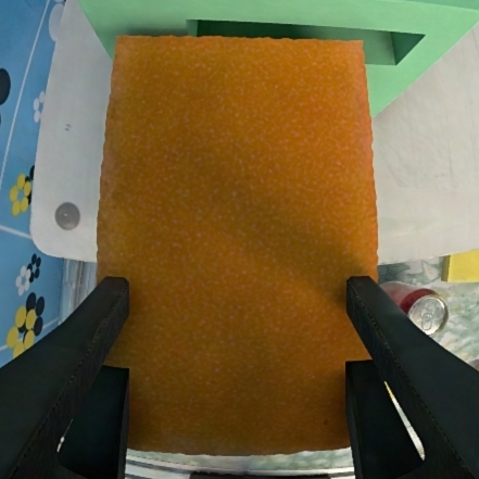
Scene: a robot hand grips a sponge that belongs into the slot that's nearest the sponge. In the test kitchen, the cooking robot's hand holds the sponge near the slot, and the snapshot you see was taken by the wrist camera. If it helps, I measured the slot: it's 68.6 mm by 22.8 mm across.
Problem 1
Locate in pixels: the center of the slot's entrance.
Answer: (305, 44)

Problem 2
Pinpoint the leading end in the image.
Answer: (239, 50)

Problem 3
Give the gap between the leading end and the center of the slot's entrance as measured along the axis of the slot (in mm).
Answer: 3 mm

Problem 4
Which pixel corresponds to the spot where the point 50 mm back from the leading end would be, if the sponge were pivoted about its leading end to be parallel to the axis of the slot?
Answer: (234, 230)

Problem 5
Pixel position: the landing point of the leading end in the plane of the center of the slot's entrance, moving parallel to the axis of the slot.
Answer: (239, 42)

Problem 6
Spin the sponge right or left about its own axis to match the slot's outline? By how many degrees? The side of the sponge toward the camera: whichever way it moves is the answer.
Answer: Right, 1°

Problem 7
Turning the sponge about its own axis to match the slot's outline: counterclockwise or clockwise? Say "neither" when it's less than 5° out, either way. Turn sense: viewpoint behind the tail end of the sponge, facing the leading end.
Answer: neither

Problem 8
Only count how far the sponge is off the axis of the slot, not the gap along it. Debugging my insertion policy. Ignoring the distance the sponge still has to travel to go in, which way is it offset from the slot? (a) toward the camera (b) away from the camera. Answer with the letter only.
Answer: a

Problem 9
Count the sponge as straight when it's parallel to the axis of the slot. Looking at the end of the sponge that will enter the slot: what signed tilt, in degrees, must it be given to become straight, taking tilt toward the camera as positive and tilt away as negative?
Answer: -4°

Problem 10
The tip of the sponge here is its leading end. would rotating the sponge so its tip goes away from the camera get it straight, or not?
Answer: yes

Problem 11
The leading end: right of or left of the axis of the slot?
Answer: Left
